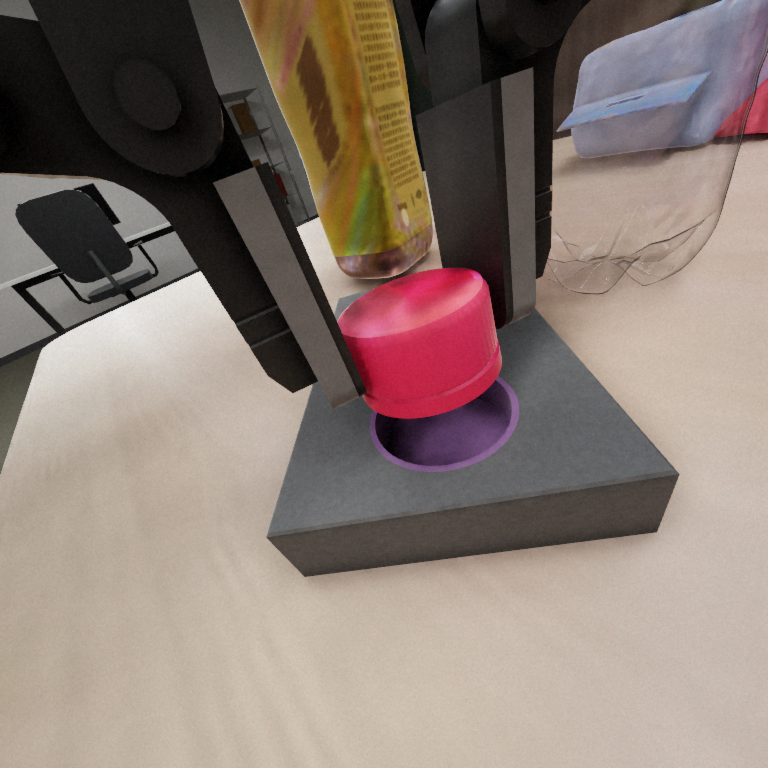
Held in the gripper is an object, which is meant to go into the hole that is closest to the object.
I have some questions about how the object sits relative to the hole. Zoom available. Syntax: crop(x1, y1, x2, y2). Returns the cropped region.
crop(390, 270, 660, 540)
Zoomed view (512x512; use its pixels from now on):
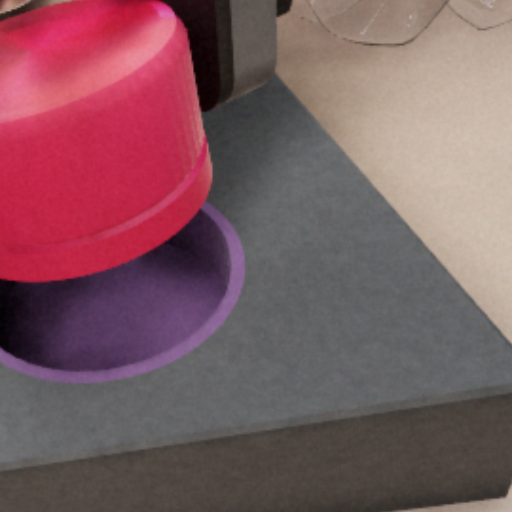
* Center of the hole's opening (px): [93, 264]
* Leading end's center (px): [72, 190]
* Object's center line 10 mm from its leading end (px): [49, 112]
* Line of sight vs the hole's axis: 48°
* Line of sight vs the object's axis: 58°
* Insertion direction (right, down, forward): [0.28, 0.77, 0.57]
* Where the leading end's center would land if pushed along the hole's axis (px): [94, 276]
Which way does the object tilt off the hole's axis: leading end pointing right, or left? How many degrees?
2° right
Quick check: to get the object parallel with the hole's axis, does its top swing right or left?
Right
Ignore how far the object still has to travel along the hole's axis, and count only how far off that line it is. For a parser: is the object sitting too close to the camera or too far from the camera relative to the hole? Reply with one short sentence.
It is too close to the camera.
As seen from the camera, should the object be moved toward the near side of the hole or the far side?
far
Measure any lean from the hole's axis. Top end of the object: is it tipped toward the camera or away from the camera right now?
away
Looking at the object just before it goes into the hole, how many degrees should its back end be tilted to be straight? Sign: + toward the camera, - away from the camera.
+3°
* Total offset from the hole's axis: 2 mm
